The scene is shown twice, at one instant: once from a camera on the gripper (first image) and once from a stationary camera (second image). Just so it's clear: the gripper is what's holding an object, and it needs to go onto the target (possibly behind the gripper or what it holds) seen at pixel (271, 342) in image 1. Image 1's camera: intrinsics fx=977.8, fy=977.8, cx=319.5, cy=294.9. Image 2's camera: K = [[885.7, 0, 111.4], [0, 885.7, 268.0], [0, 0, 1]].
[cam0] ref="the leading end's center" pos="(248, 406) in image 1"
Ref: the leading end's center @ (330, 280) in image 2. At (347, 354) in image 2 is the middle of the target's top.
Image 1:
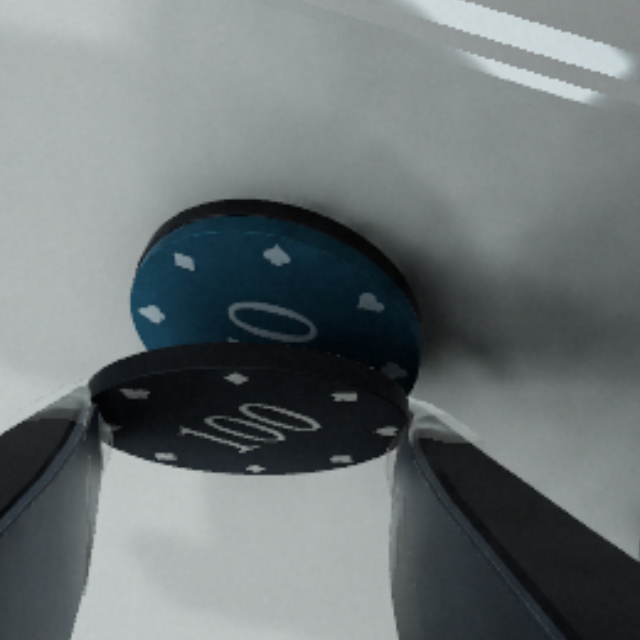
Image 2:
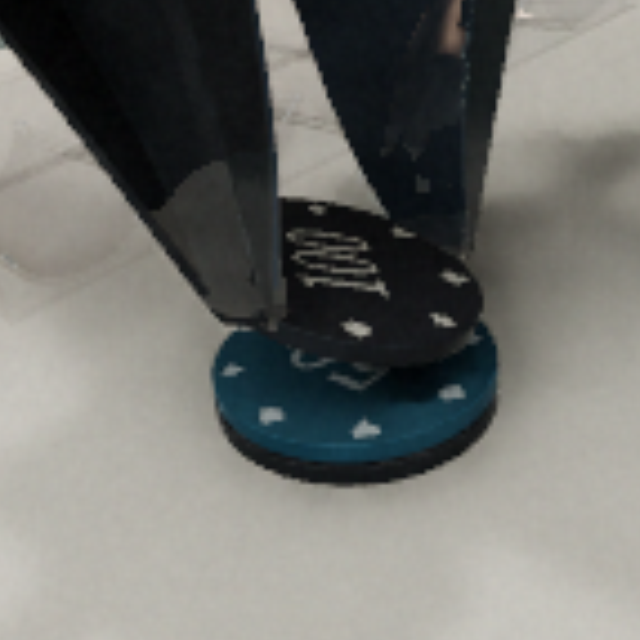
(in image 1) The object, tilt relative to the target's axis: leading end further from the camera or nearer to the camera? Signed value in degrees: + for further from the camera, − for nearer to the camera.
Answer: -13

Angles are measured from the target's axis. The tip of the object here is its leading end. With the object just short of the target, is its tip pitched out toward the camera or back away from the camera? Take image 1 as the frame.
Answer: Out toward the camera

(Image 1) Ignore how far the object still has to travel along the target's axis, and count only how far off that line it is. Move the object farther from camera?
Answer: Yes

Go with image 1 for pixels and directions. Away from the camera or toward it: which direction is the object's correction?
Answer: Away from the camera.

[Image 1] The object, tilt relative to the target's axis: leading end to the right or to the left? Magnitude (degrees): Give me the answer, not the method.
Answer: left, 16°

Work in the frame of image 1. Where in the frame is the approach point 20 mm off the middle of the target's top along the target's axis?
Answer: (225, 472)

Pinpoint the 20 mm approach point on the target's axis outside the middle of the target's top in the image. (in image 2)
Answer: (330, 227)

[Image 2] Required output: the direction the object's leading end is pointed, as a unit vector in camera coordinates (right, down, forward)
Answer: [-0.12, 0.86, 0.50]

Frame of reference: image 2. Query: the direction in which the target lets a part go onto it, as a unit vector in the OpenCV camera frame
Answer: [0.23, 0.87, 0.44]

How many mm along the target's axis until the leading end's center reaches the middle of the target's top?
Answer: 11.4 mm

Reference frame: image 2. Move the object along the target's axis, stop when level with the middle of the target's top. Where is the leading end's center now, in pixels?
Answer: (339, 350)

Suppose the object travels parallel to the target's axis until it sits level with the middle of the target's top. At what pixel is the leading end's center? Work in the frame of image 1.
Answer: (273, 335)
